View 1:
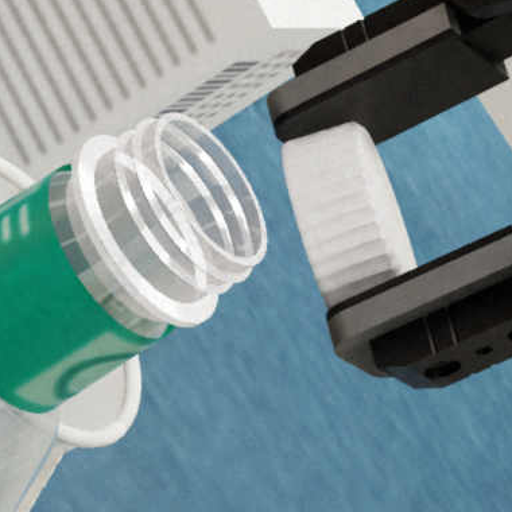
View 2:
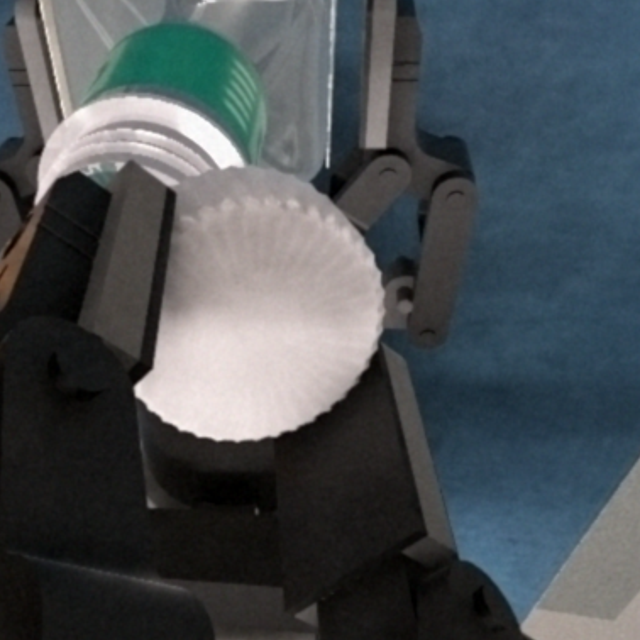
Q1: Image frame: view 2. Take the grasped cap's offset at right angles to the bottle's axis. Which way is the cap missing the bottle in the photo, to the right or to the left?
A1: It's missing it to the right.

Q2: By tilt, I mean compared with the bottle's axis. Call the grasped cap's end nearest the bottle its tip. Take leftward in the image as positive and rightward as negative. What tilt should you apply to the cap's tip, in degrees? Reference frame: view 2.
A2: -12.0°

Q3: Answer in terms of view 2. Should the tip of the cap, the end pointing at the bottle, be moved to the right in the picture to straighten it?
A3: Yes

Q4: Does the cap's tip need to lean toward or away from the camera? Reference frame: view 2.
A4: It needs to lean toward the camera.

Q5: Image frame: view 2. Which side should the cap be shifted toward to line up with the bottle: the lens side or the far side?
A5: the far side
